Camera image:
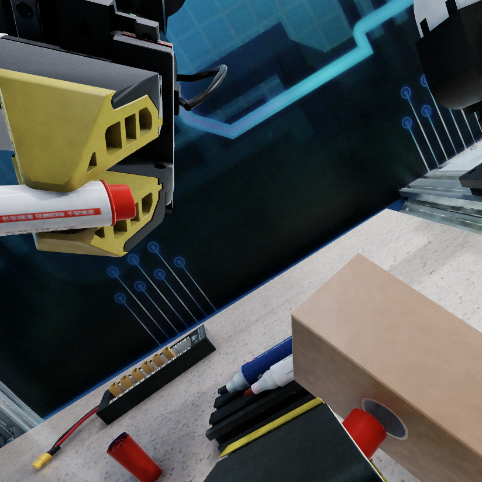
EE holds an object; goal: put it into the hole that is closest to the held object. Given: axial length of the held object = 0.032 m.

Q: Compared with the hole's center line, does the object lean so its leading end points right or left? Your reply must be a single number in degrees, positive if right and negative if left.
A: -1

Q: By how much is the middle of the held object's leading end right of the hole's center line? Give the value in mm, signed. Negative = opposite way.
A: -3

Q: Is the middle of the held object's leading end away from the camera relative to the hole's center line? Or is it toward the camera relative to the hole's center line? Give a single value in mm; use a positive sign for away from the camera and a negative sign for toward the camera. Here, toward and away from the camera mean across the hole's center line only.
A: 3

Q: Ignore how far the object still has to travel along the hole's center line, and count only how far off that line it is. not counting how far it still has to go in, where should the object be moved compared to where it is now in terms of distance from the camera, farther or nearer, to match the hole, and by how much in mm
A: nearer, 3 mm
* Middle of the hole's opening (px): (384, 419)
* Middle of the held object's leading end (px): (369, 423)
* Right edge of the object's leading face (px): (386, 437)
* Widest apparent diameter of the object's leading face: 43 px
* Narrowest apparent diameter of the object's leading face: 16 px
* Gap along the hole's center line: 4 mm
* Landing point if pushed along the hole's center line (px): (375, 415)
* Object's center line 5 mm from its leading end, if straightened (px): (361, 433)
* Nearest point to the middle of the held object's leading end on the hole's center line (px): (378, 427)
